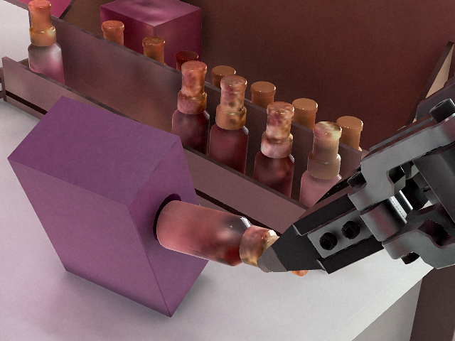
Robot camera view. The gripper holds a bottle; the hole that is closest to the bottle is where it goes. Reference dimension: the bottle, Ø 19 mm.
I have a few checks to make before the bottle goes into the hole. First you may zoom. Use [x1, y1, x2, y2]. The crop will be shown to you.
[150, 160, 330, 340]
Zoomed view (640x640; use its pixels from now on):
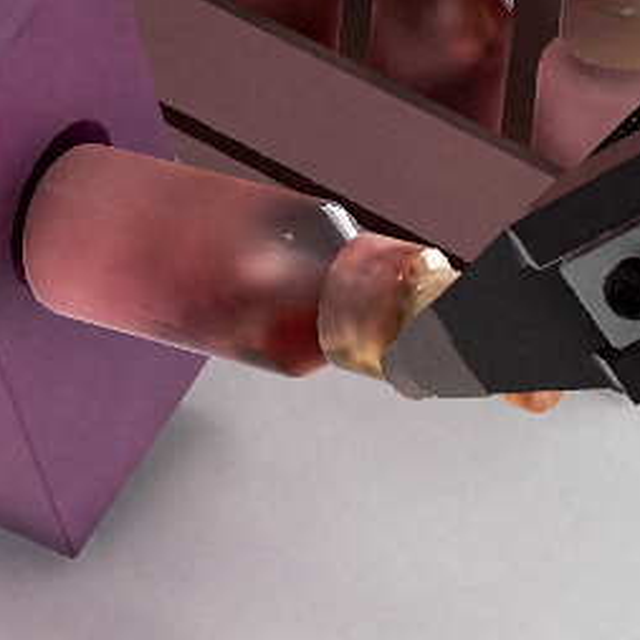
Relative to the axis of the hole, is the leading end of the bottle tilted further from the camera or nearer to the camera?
Further
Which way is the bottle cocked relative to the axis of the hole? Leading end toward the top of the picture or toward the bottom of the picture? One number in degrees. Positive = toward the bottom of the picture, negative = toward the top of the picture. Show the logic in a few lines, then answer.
Leading end at (64, 224)
30 mm back along its center line: (304, 286)
If it were straight, that would be at (303, 319)
The difference has a component of 31.1 px toward the top of the picture
At about 9.64 px/mm, that's 31.1 / 9.64 = 3.2 mm
Its back end leans asin(3.2 / 30) = 6° that way, so its leading end points toward the bottom of the picture
Answer: 6
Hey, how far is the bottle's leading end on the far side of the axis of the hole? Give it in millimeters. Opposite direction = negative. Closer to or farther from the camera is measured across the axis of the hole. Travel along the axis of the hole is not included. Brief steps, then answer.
Leading end at (64, 224), hole at (63, 205)
Gap along the axis ≈ 3.6 mm
Pushed straight in, it lands at (37, 213)
Its miss has a component of 20.8 px nearer to the camera
Scale that way ≈ 4.24 px/mm
Offset = 20.8 / 4.24 = 4.9 mm
Answer: -4.9
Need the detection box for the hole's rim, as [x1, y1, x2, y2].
[11, 119, 113, 290]
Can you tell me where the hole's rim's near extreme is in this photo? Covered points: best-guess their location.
(22, 189)
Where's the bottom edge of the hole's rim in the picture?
(28, 291)
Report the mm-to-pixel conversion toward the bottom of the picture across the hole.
9.1
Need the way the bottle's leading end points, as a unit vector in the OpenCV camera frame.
[-0.86, -0.18, 0.48]
